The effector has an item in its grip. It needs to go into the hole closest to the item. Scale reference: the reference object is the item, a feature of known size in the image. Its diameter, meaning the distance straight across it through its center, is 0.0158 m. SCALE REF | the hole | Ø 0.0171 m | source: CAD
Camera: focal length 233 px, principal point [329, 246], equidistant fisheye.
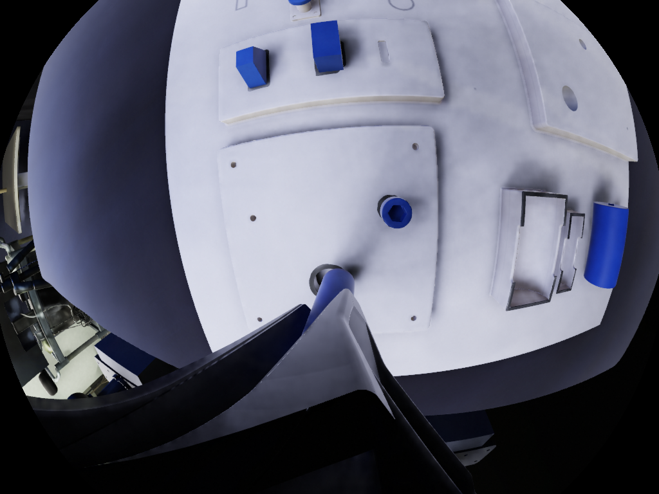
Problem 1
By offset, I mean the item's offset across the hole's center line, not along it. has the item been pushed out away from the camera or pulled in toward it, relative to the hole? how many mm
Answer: pulled in toward the camera, 4.7 mm
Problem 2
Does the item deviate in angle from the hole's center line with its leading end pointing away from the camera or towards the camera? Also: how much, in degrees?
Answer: Towards, 0.4°
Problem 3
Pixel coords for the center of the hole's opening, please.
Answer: [329, 283]
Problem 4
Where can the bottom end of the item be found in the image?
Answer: [338, 283]
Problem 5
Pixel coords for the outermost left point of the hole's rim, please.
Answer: [313, 280]
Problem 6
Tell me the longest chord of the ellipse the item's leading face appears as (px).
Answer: 32 px
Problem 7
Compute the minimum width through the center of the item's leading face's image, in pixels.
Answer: 29 px
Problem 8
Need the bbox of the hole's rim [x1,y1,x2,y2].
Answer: [313, 268, 346, 298]
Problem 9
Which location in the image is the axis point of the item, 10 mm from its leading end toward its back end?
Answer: [336, 292]
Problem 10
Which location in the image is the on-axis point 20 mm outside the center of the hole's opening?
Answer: [324, 303]
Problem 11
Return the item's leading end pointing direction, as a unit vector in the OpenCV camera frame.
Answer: [0.13, -0.28, 0.95]
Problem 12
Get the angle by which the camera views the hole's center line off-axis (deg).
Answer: 26.1°
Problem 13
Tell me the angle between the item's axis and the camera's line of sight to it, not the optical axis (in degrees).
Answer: 25.8°
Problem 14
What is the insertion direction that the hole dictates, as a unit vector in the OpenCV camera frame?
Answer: [0.12, -0.28, 0.95]
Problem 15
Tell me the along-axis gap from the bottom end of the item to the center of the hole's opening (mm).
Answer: 6.5 mm
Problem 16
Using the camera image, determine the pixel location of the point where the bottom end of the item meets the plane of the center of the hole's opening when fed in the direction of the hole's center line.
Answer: [339, 277]
